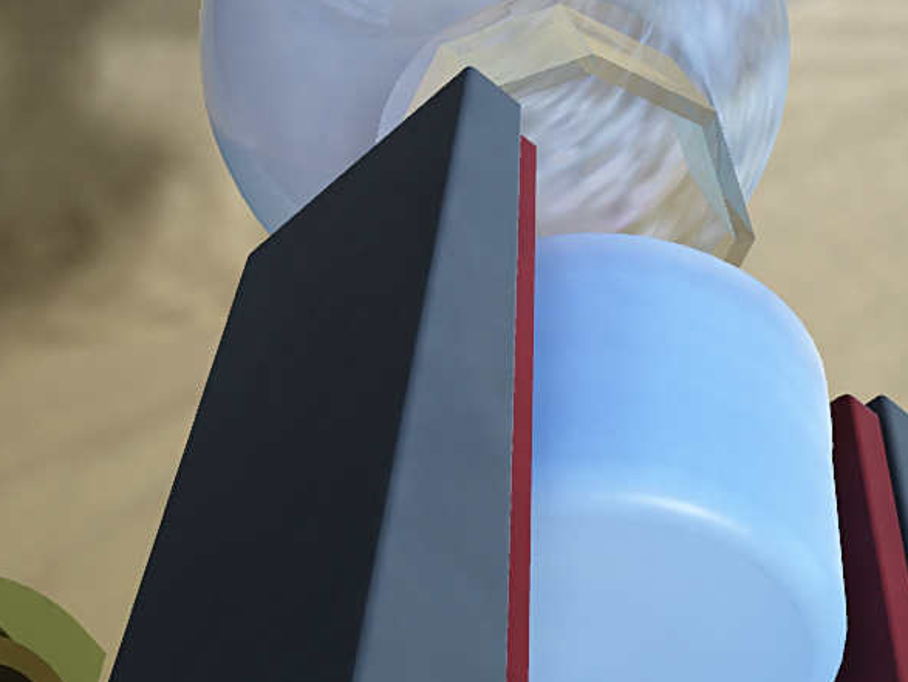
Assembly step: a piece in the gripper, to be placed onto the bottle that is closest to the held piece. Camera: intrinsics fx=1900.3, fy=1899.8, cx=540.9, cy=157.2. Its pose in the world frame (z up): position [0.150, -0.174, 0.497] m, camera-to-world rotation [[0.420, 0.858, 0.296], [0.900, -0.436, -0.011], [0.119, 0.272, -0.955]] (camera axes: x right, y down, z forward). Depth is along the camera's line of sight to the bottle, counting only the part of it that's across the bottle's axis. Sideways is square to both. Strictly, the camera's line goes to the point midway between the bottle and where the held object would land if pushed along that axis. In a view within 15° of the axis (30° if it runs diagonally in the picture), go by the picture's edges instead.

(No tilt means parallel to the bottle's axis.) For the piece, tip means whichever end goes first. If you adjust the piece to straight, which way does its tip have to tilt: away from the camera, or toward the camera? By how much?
Away from the camera, 18 degrees
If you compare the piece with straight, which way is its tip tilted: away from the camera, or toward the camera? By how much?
Toward the camera, 18 degrees
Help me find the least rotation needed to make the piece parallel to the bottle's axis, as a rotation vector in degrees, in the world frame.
[-17, -17, 0]
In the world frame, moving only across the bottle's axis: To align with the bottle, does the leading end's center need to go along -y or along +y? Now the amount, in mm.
+y, 4 mm
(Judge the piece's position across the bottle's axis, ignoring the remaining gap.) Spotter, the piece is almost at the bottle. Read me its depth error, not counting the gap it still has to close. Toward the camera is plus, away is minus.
-9 mm
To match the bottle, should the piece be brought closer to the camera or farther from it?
Closer
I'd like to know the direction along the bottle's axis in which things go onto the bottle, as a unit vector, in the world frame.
[0.00, 0.00, -1.00]
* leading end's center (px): [597, 396]
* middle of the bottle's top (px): [577, 231]
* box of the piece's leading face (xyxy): [369, 223, 825, 545]
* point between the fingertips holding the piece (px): [596, 373]
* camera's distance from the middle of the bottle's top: 14.0 cm
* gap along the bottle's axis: 9 mm
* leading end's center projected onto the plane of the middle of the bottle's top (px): [578, 347]
